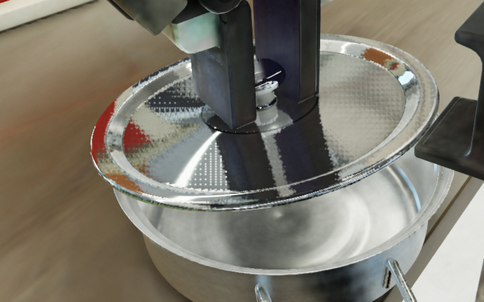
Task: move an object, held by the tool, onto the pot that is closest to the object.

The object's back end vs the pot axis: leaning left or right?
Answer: Left

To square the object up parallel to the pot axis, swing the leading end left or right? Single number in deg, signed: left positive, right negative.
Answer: 6

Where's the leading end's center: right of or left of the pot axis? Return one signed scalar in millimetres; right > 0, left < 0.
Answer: -4.8

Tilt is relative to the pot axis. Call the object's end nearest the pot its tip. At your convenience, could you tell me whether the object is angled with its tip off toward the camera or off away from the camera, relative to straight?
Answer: Toward

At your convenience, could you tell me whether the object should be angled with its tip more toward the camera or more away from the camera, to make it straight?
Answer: Away

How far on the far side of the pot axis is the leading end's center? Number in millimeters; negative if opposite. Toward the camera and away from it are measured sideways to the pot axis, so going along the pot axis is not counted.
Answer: 2.1

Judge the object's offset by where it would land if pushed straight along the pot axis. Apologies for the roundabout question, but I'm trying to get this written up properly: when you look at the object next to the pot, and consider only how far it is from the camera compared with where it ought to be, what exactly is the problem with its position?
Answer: It's too far from the camera
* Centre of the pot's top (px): x=279, y=145
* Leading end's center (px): x=261, y=111
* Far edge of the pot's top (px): x=273, y=55
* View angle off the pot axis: 51°
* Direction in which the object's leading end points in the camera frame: [0.18, 0.85, 0.50]
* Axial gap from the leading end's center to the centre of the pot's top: 10.8 mm
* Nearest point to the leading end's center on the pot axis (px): x=278, y=115
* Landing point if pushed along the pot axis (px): x=262, y=141
